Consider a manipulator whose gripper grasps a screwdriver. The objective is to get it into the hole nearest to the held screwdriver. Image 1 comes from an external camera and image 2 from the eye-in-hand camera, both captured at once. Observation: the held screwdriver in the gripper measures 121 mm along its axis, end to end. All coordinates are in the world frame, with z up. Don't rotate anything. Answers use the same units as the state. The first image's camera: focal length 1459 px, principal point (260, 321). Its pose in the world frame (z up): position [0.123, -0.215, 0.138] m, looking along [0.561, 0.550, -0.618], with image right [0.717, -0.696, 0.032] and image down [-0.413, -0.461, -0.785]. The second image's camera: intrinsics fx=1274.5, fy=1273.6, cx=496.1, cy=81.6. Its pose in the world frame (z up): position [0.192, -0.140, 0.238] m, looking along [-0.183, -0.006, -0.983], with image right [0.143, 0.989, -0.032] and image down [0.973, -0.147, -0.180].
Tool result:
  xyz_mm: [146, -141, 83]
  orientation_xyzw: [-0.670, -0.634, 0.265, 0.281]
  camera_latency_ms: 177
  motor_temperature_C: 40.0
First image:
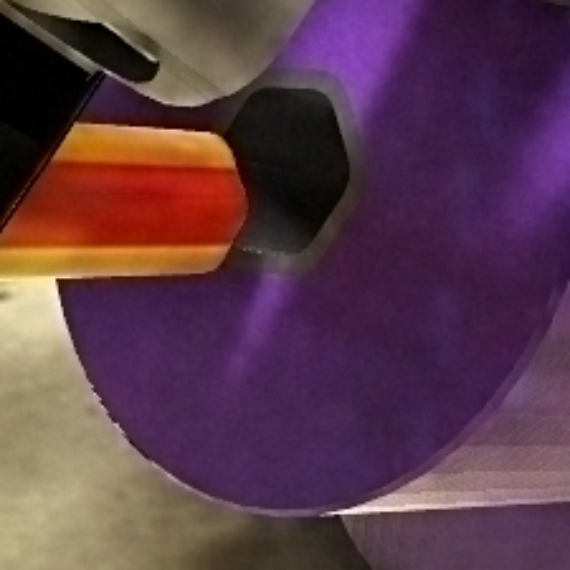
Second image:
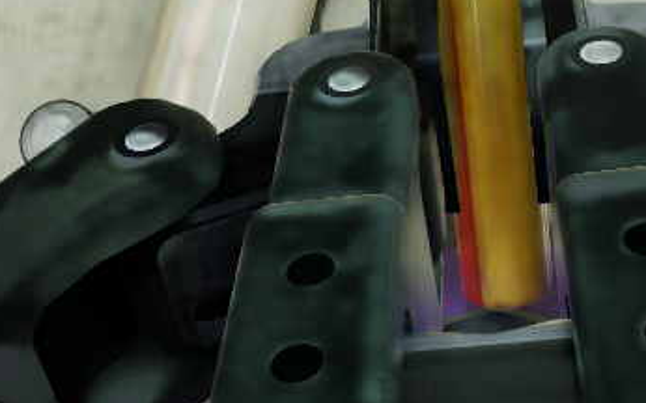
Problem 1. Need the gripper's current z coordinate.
83 mm
